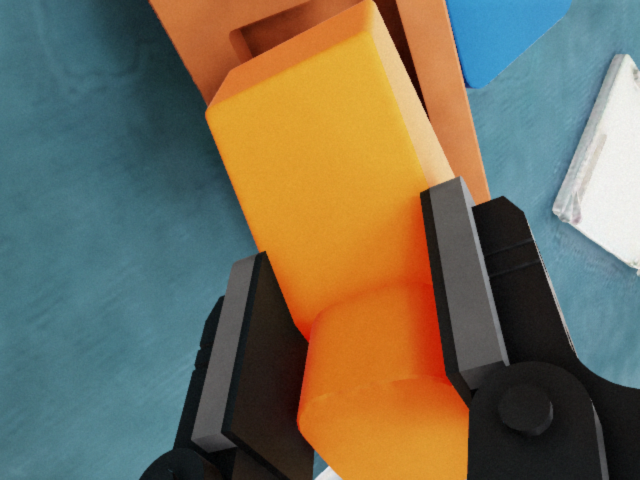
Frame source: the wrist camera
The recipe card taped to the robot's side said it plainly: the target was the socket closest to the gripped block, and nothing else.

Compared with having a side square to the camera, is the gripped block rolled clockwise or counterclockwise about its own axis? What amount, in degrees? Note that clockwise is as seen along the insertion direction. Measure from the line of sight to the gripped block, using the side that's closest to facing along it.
counterclockwise, 29 degrees
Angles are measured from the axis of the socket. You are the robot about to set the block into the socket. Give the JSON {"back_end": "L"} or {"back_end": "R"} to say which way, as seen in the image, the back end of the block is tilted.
{"back_end": "L"}
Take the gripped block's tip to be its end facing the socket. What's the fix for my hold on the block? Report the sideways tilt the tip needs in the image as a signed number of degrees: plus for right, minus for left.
-4°
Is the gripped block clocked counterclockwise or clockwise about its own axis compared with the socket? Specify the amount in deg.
counterclockwise, 8 degrees
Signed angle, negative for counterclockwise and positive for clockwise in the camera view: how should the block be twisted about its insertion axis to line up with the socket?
8°
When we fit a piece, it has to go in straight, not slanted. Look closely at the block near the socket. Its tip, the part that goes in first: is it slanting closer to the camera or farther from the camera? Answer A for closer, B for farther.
B
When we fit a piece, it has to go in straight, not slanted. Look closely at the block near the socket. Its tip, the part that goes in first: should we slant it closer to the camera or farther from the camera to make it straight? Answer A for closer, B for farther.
A
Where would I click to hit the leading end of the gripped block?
(367, 168)
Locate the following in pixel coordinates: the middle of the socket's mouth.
(356, 138)
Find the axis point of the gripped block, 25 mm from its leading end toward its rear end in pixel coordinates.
(362, 237)
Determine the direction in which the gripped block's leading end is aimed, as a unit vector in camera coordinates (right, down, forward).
[0.11, -0.61, 0.78]
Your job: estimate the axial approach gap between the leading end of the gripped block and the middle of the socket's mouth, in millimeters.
12.7 mm
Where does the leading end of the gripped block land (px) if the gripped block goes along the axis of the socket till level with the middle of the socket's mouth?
(365, 137)
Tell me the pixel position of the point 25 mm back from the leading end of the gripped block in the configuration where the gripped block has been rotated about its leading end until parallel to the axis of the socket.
(372, 244)
